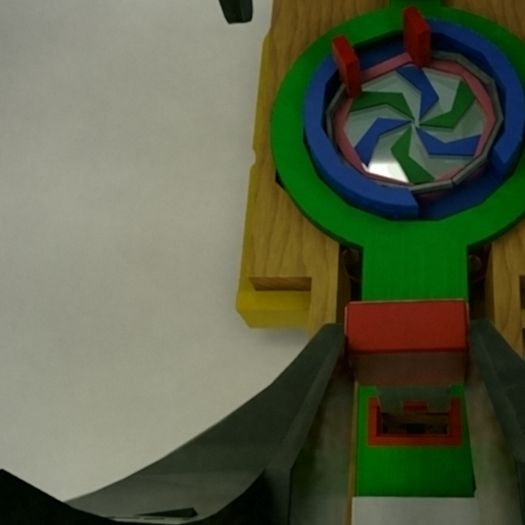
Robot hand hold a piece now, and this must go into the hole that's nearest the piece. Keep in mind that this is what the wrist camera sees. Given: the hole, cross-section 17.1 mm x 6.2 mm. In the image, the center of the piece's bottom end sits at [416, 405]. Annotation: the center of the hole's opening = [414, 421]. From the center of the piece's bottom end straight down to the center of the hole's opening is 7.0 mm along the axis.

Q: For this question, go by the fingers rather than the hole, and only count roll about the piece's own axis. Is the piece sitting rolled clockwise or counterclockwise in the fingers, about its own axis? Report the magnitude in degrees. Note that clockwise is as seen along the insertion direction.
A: 0°

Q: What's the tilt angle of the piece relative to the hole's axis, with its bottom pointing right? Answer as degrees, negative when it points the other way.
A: 1

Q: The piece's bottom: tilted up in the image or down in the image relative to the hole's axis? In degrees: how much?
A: 4° down

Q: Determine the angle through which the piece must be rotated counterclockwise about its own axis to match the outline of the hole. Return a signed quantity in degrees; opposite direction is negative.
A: -1

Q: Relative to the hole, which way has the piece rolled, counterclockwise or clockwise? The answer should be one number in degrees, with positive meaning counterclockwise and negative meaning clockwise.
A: 1

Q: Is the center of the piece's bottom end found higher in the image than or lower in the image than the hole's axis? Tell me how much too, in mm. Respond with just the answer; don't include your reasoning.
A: 2 mm higher

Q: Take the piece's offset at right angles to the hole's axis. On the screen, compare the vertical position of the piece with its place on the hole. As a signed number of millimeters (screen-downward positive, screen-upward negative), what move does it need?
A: +2 mm
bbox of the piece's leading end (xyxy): [385, 397, 446, 413]
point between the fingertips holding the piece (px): [407, 314]
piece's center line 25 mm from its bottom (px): [412, 372]
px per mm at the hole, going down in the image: 4.1
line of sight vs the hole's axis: 11°
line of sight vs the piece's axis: 16°
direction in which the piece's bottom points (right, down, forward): [0.06, 0.45, 0.89]
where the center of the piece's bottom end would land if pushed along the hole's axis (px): [416, 411]
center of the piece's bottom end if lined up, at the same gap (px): [413, 415]
